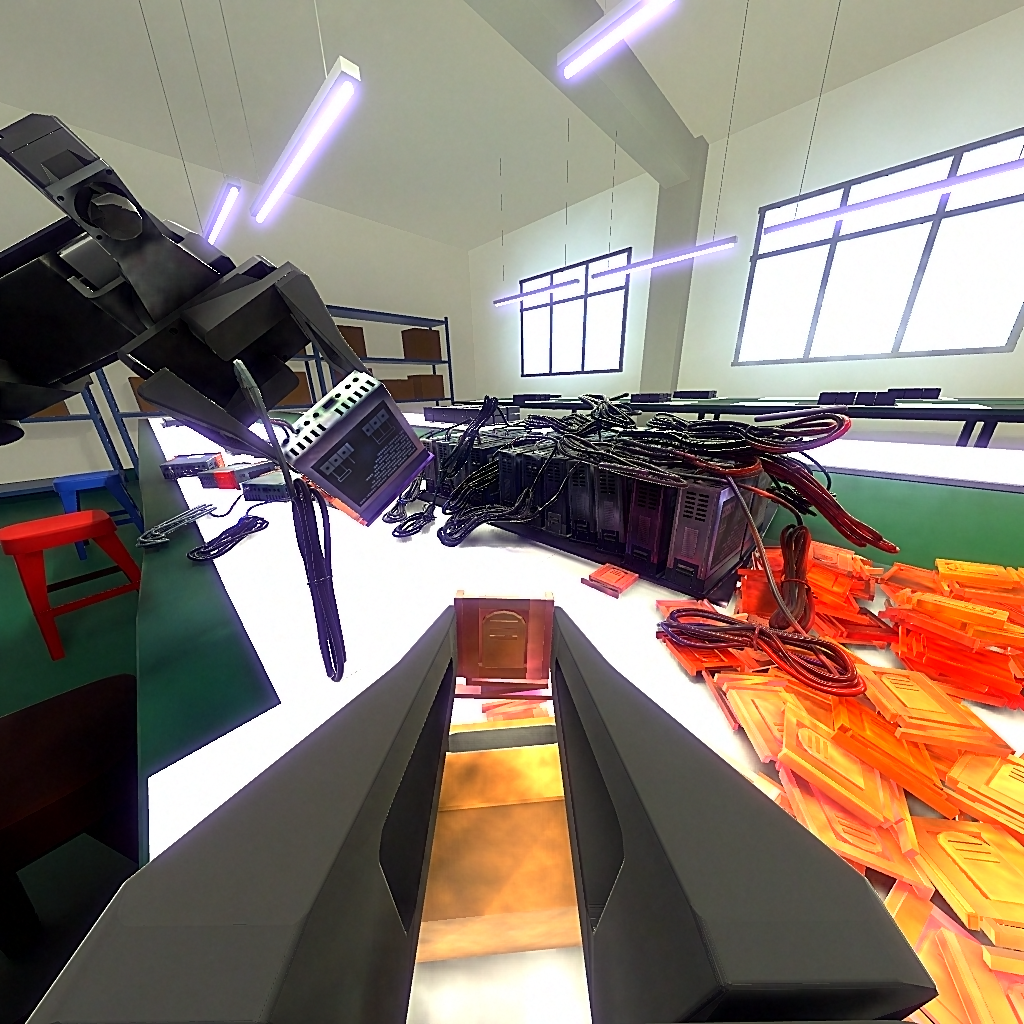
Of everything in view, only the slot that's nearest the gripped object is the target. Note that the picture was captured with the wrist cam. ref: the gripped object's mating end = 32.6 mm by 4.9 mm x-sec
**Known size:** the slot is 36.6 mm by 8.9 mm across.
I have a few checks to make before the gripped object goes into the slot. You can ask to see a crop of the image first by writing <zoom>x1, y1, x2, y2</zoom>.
<zoom>360, 560, 590, 790</zoom>
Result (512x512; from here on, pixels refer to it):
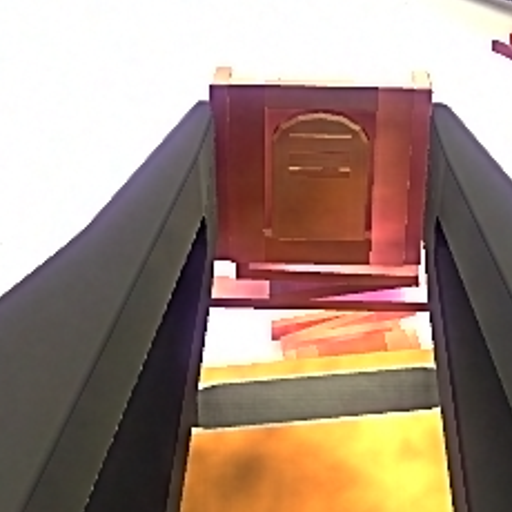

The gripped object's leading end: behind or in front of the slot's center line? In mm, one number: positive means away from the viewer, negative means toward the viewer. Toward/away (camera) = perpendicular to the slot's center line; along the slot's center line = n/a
-0.2

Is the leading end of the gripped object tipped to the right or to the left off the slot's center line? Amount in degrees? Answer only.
left, 4 degrees

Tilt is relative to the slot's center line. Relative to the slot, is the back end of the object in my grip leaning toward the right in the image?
Yes

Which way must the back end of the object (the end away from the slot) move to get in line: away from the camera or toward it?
Away from the camera

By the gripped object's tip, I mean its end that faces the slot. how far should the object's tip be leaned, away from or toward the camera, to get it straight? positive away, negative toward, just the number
-14°

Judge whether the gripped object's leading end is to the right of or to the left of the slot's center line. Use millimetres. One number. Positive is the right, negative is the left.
+0.4

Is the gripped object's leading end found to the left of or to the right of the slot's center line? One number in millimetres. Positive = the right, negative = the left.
+0.4

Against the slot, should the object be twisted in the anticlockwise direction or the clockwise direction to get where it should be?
anticlockwise

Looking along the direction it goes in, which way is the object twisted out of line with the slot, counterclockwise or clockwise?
It's twisted 2° clockwise out of line.

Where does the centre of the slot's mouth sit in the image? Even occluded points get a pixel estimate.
(319, 396)

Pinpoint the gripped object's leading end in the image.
(316, 299)

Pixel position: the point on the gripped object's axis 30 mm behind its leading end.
(320, 117)

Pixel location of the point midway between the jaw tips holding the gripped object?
(321, 135)

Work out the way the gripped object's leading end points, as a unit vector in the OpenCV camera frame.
[-0.03, 0.96, 0.29]

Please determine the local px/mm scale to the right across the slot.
6.9

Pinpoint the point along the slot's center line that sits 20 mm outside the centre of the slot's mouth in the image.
(311, 262)

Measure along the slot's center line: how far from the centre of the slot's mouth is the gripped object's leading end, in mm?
14.6 mm

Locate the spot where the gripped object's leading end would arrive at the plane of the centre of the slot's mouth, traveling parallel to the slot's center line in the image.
(322, 396)
